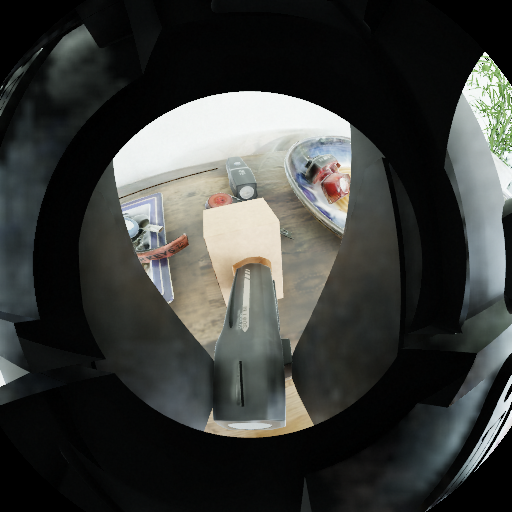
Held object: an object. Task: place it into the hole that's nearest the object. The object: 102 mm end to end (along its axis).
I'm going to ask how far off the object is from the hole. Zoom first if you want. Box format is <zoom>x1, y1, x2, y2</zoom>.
<zoom>120, 180, 390, 450</zoom>
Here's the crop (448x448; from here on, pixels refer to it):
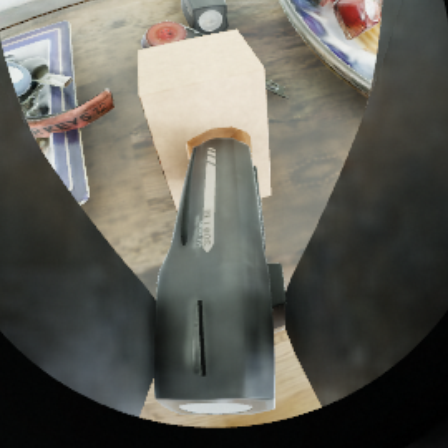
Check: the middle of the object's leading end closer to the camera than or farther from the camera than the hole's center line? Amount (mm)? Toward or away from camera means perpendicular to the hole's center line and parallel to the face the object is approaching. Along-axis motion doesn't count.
Closer, 0.8 mm
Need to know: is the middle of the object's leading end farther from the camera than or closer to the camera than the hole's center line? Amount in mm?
Closer, 0.8 mm
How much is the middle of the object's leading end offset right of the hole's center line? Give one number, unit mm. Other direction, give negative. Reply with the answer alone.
0.5
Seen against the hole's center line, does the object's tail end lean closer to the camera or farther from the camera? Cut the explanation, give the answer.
Closer
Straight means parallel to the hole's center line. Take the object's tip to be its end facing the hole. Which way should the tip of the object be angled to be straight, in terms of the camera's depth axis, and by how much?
Toward the camera, 5°
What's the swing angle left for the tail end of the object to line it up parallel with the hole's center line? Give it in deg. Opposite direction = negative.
-12
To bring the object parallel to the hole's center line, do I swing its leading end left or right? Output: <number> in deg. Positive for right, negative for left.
-12
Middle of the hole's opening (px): (218, 154)
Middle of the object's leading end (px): (221, 160)
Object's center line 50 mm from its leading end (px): (221, 255)
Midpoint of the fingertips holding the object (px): (219, 317)
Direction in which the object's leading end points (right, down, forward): [-0.01, -0.57, 0.82]
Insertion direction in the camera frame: [-0.22, -0.58, 0.78]
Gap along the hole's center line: 4.8 mm
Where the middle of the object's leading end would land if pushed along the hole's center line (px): (219, 153)
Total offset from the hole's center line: 1.0 mm
